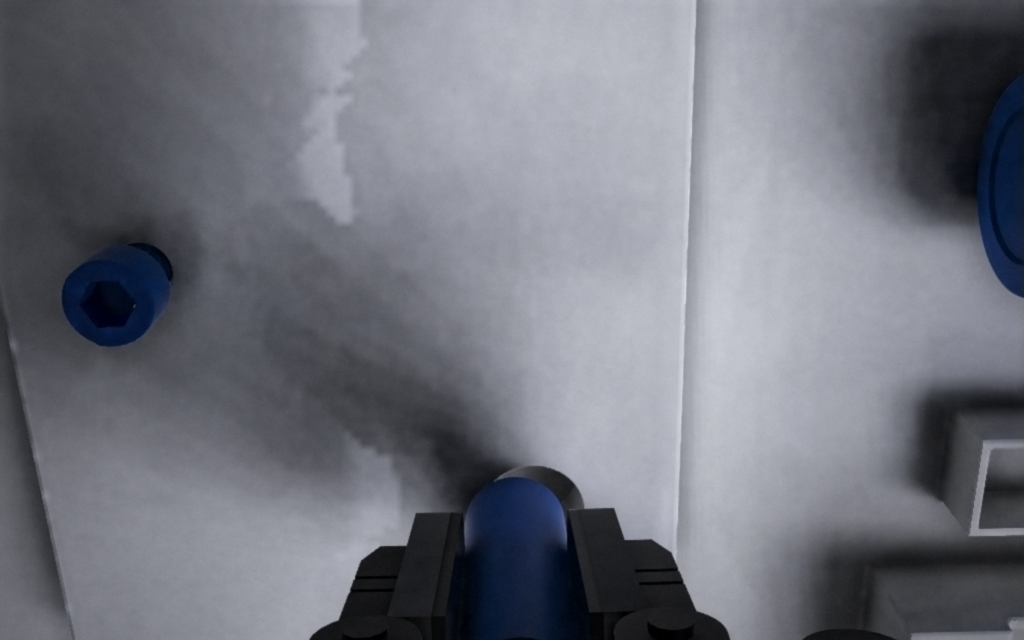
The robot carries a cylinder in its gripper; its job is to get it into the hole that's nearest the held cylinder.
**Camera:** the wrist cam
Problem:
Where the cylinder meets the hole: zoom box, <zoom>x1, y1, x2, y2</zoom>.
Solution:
<zoom>410, 400, 650, 640</zoom>
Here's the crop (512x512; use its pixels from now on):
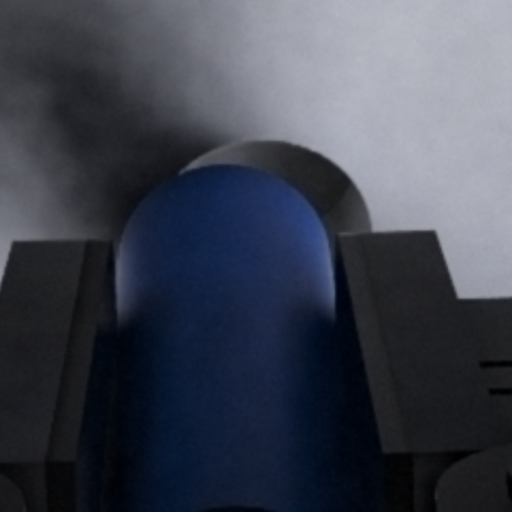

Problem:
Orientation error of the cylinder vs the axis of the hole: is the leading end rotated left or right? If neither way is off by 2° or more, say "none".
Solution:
none

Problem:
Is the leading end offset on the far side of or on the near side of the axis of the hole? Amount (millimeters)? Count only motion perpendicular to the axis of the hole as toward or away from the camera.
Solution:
0.1 mm to the far side

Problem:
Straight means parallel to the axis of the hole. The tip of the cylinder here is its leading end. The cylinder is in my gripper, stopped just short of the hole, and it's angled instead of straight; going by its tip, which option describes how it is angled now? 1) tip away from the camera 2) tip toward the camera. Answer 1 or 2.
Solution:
1

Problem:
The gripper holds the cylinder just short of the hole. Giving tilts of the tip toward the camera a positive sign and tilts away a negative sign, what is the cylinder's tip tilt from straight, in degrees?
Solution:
-7°
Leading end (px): (224, 259)
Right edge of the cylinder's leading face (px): (329, 256)
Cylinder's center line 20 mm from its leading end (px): (227, 386)
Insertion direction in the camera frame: [0.00, -0.36, 0.93]
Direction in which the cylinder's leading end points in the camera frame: [-0.01, -0.25, 0.97]
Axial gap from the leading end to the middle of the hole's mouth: 3.0 mm
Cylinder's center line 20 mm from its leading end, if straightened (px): (225, 417)
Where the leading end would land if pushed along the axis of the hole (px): (223, 239)
